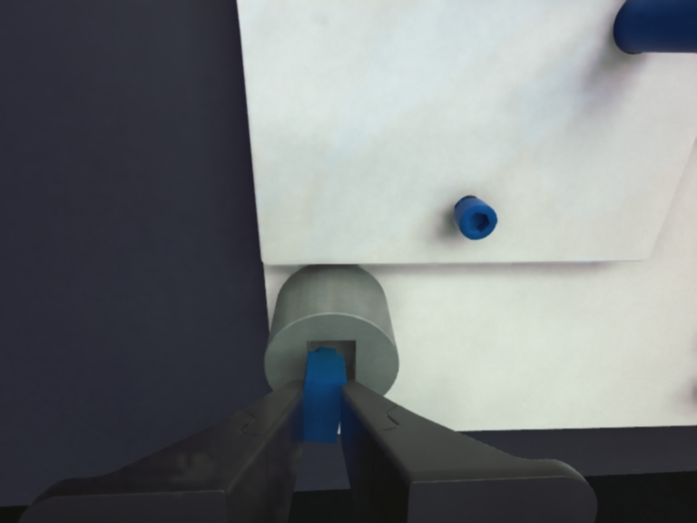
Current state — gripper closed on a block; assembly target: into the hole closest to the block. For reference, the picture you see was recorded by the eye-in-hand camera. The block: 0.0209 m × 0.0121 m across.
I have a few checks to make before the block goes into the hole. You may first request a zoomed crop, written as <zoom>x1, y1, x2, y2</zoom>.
<zoom>250, 280, 440, 470</zoom>
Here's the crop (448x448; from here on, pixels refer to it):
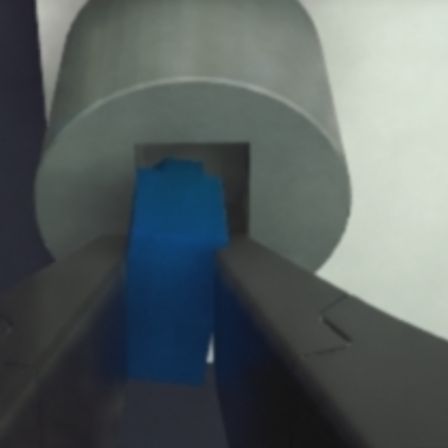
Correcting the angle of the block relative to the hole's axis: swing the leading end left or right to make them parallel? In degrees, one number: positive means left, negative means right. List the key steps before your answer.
Leading end at [169, 209]
20 mm back along its center line: [169, 282]
If it were straight, that would be at [166, 314]
The difference has a component of 2.6 px right
At about 7.54 px/mm, that's 2.6 / 7.54 = 0.3 mm
Its rear end leans asin(0.3 / 20) = 1° that way, so its leading end points left
Answer: -1
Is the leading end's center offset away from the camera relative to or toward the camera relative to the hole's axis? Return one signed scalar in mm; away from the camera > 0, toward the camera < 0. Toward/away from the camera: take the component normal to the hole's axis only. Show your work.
Leading end at [169, 209], hole at [193, 209]
Gap along the axis ≈ 2.7 mm
Pushed straight in, it lands at [169, 197]
Its miss has a component of 12.4 px toward the camera
Scale that way ≈ 4.9 px/mm
Offset = 12.4 / 4.9 = 2.5 mm
Answer: -2.5
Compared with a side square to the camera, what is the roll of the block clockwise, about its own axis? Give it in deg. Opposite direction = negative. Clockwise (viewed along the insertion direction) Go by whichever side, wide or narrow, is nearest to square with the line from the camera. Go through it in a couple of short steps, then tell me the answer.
Across its leading end, its midline runs from [143, 206] to [195, 212]
Square to the camera, that would run from [143, 209] to [195, 209]
So it's rolled about 9° clockwise
Answer: 9
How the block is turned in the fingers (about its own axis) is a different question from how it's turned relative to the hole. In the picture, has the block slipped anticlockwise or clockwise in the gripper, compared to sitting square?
clockwise
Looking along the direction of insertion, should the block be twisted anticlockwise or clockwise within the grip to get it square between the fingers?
anticlockwise
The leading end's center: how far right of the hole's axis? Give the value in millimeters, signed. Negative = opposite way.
-3.7
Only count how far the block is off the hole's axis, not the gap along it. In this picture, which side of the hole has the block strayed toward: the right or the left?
It has strayed toward the left.
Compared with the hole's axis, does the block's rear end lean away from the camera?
No
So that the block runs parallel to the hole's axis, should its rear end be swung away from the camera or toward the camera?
Away
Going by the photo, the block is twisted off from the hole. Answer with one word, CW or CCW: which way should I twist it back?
CCW
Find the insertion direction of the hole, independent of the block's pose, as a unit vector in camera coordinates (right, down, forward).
[-0.04, -0.47, 0.88]
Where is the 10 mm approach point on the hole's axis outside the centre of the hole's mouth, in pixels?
[193, 257]
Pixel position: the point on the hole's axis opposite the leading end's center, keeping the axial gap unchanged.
[193, 221]
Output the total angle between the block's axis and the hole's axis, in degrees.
15°
